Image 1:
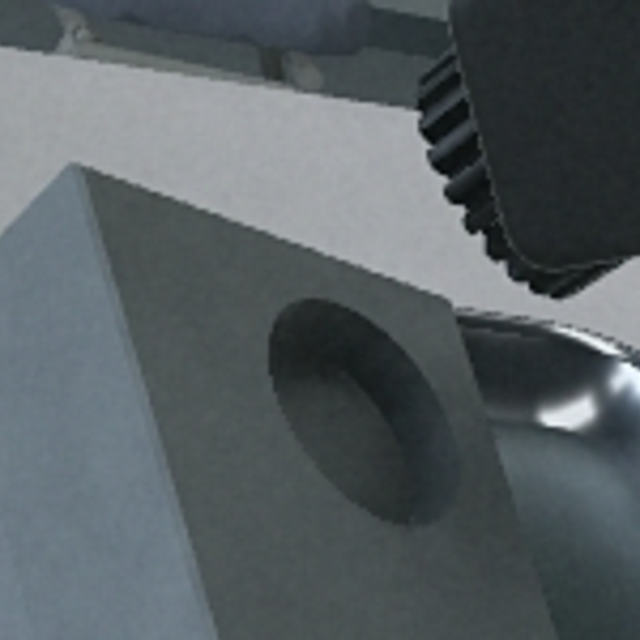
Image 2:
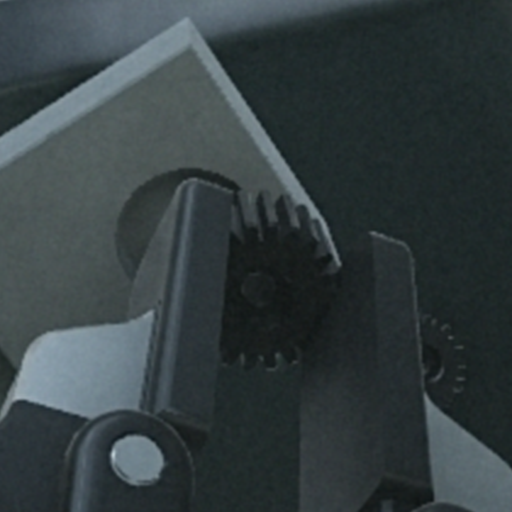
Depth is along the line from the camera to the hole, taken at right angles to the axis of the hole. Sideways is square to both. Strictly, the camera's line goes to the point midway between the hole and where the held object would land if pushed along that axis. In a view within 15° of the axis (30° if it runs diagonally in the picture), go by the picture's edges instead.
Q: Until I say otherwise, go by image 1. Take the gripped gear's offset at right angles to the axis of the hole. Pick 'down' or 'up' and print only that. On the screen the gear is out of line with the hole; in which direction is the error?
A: up

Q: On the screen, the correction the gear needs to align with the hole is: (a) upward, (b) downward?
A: (b) downward

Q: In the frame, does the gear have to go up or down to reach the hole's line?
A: It has to go down in the frame.
